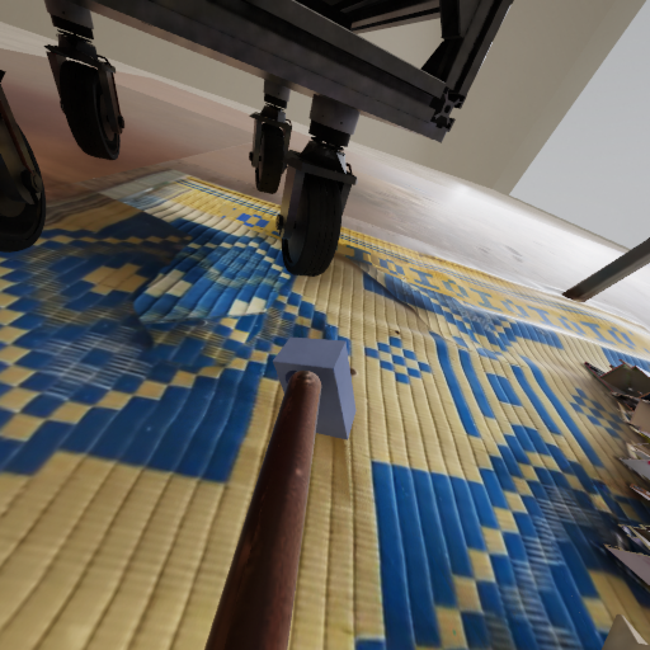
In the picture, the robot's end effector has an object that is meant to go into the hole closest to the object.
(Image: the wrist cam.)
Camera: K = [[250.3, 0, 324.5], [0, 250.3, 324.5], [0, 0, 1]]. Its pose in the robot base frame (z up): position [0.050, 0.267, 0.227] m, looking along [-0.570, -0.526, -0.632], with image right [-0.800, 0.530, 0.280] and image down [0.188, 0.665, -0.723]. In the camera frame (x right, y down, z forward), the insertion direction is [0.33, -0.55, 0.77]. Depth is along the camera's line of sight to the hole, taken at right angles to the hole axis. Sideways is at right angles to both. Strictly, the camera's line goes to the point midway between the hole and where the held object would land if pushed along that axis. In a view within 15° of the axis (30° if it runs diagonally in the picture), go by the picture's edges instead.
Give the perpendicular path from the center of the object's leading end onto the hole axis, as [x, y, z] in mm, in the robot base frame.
[3.0, -4.0, -20.6]
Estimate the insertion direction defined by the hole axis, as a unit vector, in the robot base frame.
[-0.81, -0.59, 0.00]
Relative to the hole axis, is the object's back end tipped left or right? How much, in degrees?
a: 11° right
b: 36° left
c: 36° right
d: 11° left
a
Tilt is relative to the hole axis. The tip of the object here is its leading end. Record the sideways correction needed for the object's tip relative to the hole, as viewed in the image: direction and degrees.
Right, 11°
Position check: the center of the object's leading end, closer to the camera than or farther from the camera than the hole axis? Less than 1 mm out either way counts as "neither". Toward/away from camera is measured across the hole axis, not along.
closer
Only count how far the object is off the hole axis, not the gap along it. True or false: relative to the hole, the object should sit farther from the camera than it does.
True
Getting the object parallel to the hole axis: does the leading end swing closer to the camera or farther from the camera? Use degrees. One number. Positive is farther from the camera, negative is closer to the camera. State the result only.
-13
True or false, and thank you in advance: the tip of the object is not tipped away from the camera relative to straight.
False
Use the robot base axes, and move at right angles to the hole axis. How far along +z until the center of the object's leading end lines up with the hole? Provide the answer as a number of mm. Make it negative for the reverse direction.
-21
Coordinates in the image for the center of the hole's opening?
[300, 382]
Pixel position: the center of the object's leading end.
[305, 382]
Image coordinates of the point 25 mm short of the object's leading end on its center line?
[299, 411]
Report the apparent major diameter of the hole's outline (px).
33
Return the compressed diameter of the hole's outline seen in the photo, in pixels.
20
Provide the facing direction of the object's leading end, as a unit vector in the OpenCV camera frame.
[0.08, -0.45, 0.89]
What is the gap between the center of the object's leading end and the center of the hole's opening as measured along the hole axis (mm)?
13
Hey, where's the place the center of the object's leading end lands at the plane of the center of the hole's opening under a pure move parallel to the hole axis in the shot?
[312, 368]
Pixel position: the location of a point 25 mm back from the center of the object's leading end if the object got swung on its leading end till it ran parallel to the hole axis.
[288, 413]
